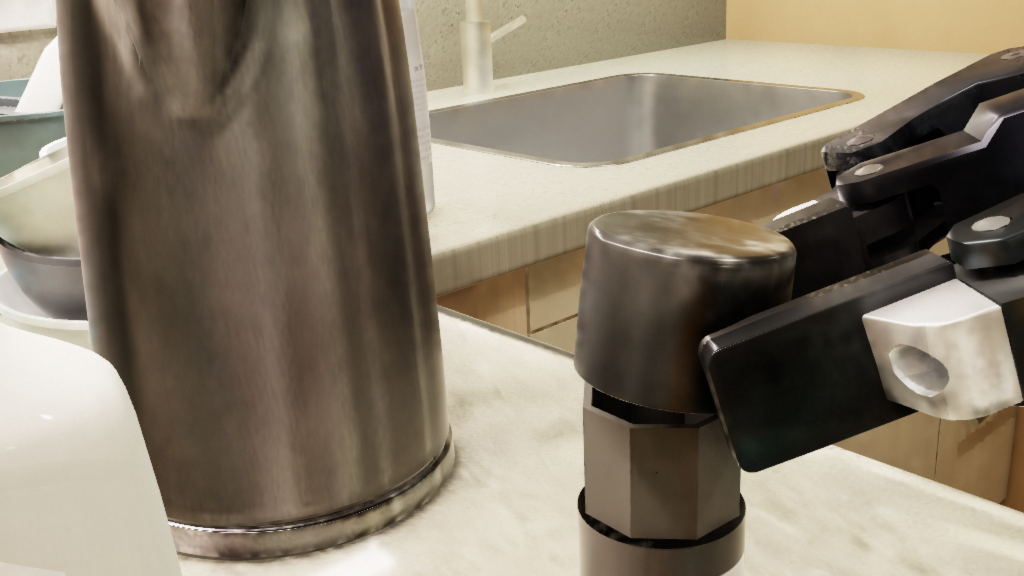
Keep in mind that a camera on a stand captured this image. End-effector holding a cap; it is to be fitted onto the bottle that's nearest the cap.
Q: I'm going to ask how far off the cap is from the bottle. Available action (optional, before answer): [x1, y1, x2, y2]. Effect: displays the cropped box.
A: [410, 150, 800, 540]
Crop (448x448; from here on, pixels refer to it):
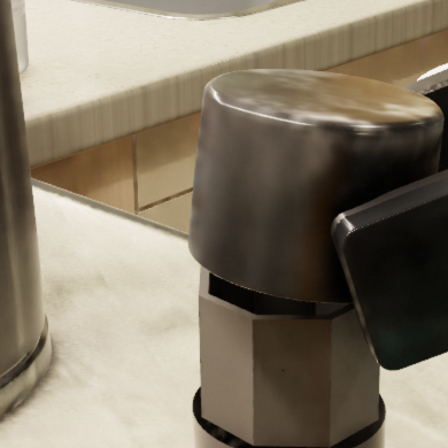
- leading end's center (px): [304, 258]
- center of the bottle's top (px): [288, 279]
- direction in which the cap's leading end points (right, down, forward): [-0.08, 0.95, 0.29]
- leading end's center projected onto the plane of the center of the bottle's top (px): [303, 298]

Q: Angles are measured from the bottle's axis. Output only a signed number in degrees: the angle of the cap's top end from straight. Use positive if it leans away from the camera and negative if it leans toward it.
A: 3

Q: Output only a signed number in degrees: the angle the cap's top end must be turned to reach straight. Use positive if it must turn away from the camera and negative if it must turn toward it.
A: -3

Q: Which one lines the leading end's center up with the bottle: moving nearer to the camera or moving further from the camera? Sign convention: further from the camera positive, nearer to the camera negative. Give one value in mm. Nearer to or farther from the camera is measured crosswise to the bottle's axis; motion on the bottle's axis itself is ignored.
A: 6.3

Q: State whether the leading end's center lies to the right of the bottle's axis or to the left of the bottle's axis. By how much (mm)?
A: right, 2.3 mm

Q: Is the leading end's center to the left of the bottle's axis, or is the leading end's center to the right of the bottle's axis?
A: right

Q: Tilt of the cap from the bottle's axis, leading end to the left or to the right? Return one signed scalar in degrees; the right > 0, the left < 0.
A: -7

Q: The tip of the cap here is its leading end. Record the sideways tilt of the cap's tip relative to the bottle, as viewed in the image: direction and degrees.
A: Left, 7°
